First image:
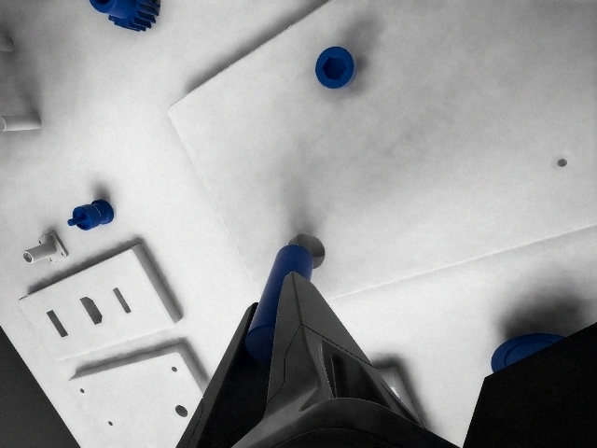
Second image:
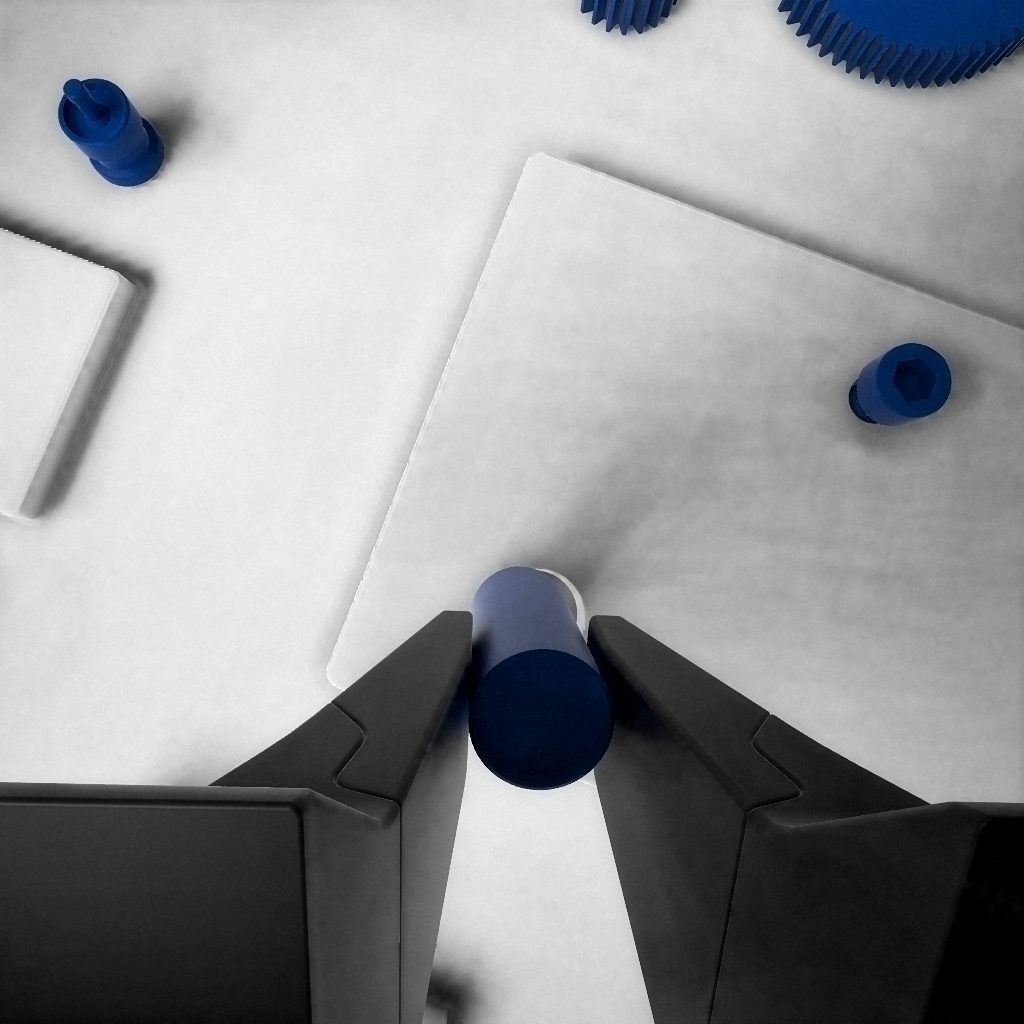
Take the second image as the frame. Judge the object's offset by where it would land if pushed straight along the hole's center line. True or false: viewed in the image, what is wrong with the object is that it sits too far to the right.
False
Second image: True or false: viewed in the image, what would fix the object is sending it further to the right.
True
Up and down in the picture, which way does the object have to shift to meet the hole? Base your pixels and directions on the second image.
Down
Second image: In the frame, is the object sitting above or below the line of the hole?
Above
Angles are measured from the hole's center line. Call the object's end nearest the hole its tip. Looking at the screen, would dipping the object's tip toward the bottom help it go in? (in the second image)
Yes
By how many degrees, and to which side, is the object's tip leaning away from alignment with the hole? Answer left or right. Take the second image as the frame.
1.7 degrees, left
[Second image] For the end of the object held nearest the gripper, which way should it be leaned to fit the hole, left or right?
left
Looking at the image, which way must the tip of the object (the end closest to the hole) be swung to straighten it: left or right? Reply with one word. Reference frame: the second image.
right
